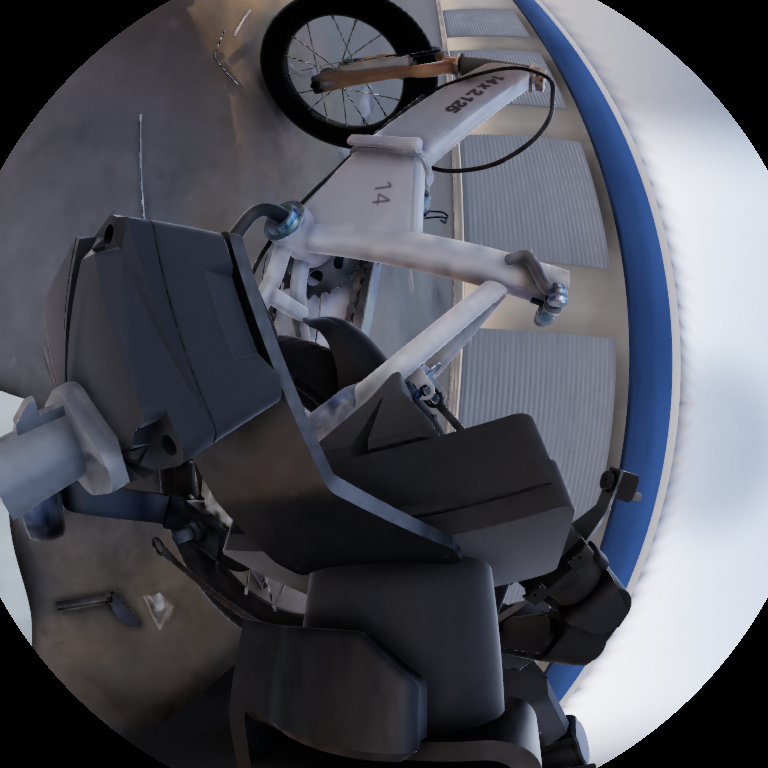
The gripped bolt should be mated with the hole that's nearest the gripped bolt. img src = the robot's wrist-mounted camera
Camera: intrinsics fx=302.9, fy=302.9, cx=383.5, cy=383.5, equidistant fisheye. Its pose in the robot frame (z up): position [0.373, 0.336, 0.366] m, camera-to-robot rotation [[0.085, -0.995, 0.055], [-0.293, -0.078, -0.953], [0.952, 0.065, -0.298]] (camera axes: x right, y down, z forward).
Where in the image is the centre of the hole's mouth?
x=424, y=390
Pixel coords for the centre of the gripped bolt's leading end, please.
x=417, y=394
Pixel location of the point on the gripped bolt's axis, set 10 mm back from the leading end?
x=411, y=392
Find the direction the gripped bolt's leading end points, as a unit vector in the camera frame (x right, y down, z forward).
[0.45, 0.12, 0.89]
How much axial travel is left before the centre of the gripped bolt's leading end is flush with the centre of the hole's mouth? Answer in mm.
Unclear from nearly end-on: roughly 0 to 15 mm. A side view would help.
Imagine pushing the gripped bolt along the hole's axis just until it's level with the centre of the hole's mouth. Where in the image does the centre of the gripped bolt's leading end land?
x=418, y=394
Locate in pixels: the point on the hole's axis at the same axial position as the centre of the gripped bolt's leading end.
x=424, y=390
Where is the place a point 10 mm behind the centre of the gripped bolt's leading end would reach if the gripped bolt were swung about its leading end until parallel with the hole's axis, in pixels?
x=414, y=393
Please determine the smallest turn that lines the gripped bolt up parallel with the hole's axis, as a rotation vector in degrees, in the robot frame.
[11, 0, 2]
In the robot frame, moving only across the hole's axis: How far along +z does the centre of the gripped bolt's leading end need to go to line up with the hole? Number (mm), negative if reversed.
3.7
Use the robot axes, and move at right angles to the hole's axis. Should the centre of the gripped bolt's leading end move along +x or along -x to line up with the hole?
+x
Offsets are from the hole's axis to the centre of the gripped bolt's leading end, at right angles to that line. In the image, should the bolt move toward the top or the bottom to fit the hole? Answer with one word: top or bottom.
top
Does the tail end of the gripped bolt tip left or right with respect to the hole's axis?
left
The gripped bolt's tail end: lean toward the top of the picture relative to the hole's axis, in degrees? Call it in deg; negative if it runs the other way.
3
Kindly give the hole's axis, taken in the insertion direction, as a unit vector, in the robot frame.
[0.00, -1.00, -0.02]
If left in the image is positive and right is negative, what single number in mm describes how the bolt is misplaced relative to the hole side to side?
+3.9 mm
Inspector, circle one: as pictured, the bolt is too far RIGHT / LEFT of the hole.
Left
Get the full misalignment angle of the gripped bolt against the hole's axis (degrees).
11
